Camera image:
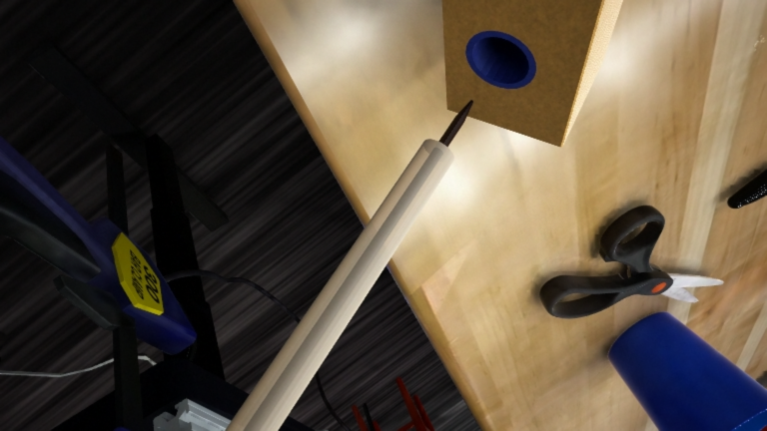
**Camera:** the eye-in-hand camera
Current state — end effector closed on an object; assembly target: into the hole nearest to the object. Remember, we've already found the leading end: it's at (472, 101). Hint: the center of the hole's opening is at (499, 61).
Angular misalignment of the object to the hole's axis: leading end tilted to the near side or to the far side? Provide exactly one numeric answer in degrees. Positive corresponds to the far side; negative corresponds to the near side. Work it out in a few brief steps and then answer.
Leading end at (472, 101)
50 mm back along its center line: (356, 272)
If it were straight, that would be at (368, 278)
The difference has a component of 2.0 px to the far side
At about 1.15 px/mm, that's 2.0 / 1.15 = 1.7 mm
Its back end leans asin(1.7 / 50) = 2° that way, so its leading end points to the near side
Final answer: -2
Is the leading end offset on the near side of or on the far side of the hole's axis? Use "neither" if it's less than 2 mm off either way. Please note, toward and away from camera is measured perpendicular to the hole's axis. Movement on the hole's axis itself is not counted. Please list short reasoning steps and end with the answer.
Leading end at (472, 101), hole at (499, 61)
Gap along the axis ≈ 6.0 mm
Pushed straight in, it lands at (482, 83)
Its miss has a component of 27.7 px to the far side
Scale that way ≈ 2.9 px/mm
Offset = 27.7 / 2.9 = 9.6 mm
Final answer: Far side
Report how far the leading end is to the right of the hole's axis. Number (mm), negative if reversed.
-1.0
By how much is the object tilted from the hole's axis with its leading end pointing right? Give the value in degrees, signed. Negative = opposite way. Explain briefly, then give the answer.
Leading end at (472, 101)
50 mm back along its center line: (356, 272)
If it were straight, that would be at (368, 278)
The difference has a component of 13.6 px left
At about 4.85 px/mm, that's 13.6 / 4.85 = 2.8 mm
Its back end leans asin(2.8 / 50) = 3° that way, so its leading end points right
Final answer: 3
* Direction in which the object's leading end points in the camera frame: [0.53, -0.78, 0.31]
